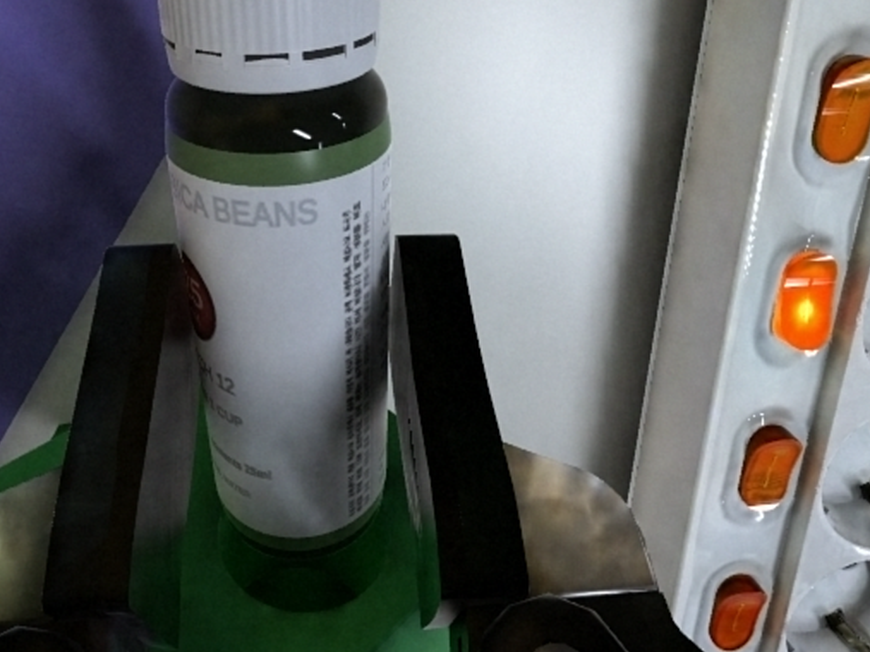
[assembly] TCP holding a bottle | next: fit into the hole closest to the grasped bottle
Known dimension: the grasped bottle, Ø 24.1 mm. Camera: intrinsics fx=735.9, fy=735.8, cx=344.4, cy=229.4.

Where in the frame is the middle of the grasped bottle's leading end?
(303, 498)

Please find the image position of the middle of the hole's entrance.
(304, 528)

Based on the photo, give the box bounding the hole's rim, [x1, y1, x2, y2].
[217, 460, 390, 612]

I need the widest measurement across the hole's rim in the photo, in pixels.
173

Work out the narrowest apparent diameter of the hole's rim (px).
152

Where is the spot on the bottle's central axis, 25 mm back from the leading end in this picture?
(294, 365)

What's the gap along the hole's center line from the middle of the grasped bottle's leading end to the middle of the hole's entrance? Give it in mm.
4.7 mm

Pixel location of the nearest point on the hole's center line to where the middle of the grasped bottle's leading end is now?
(306, 508)

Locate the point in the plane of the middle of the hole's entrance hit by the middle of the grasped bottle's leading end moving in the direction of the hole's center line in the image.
(302, 518)

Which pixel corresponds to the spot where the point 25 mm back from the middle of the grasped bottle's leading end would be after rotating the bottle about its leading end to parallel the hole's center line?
(311, 371)

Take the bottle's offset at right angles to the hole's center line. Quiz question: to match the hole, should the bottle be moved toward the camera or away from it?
Toward it

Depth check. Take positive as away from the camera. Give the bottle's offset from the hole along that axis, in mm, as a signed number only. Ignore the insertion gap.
+1.7

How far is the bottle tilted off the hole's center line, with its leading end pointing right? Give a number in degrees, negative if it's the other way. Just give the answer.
5

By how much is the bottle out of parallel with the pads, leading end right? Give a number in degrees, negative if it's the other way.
0

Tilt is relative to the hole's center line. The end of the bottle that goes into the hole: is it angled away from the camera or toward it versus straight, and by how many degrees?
Toward the camera, 2°

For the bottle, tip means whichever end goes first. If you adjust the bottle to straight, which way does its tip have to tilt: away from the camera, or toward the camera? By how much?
Away from the camera, 2 degrees

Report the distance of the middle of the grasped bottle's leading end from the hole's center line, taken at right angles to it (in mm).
1.8
